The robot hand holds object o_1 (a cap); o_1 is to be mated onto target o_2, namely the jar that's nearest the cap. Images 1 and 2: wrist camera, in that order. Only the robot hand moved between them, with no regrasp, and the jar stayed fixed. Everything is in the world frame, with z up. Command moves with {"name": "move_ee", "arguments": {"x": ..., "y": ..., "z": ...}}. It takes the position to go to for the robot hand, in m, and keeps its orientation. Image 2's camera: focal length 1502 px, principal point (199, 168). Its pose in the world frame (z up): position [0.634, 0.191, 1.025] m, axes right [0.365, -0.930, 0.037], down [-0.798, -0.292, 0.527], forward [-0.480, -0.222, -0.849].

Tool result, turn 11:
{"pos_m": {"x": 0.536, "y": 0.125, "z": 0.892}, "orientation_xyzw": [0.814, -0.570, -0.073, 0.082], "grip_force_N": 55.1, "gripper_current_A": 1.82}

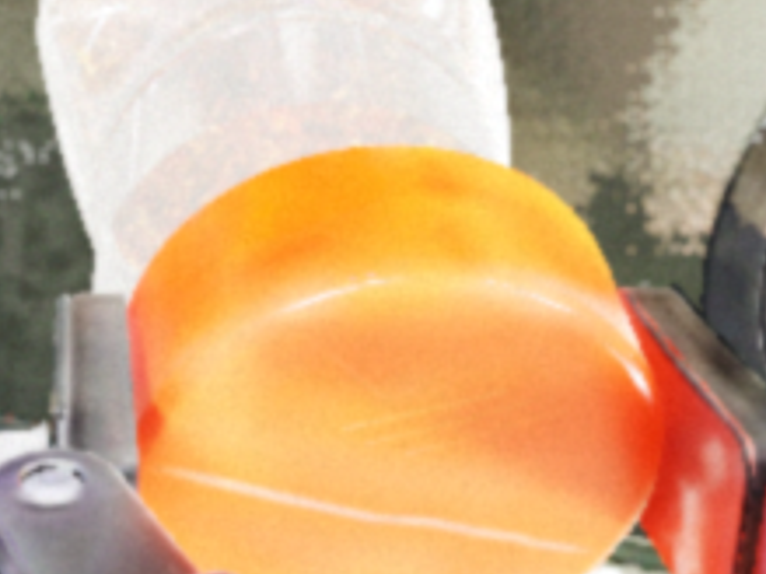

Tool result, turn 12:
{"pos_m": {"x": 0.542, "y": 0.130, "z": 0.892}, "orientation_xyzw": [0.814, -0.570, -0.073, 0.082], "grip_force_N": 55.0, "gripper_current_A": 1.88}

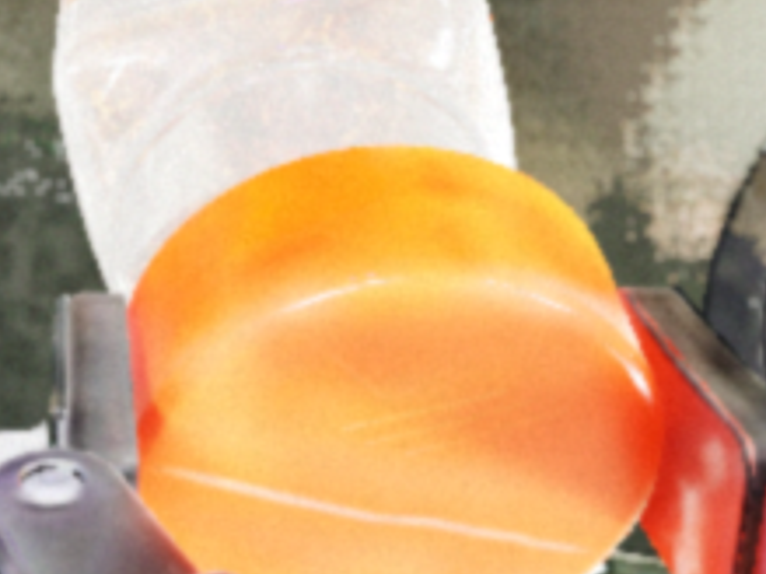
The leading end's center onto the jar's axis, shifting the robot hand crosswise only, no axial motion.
{"name": "move_ee", "arguments": {"x": 0.537, "y": 0.132, "z": 0.892}}
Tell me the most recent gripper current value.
1.88 A
